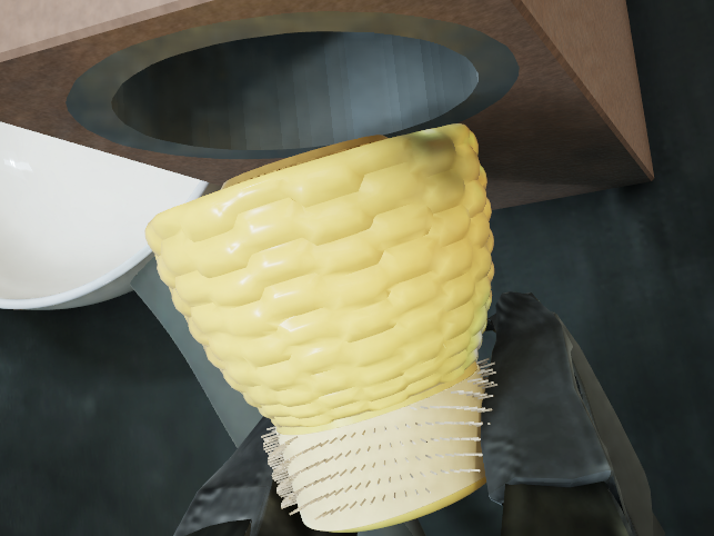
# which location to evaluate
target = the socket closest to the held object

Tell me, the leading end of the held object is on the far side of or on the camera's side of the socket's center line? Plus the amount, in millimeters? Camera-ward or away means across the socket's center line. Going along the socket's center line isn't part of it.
2.5 mm to the far side
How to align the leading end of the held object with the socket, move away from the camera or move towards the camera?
Towards
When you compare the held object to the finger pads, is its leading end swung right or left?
Left
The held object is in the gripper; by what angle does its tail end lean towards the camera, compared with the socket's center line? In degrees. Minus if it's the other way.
-10
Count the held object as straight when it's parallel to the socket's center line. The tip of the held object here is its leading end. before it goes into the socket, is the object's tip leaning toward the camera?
yes
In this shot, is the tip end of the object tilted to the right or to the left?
It's tilted to the left.
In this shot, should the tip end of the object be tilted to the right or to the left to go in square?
It should be tilted to the right.
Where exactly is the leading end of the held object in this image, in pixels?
(303, 159)
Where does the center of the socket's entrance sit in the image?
(299, 101)
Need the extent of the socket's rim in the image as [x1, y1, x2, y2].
[111, 31, 478, 149]
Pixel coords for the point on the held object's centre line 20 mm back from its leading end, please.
(354, 323)
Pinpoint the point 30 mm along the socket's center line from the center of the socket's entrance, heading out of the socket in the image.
(325, 362)
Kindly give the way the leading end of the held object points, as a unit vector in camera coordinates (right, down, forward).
[-0.30, -0.95, -0.03]
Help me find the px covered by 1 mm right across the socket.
8.7
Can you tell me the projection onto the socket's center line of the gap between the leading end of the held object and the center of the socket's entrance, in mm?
6.3
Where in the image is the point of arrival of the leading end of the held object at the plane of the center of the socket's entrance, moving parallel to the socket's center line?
(298, 107)
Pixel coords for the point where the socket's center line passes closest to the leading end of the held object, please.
(304, 154)
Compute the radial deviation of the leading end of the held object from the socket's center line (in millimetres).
2.5
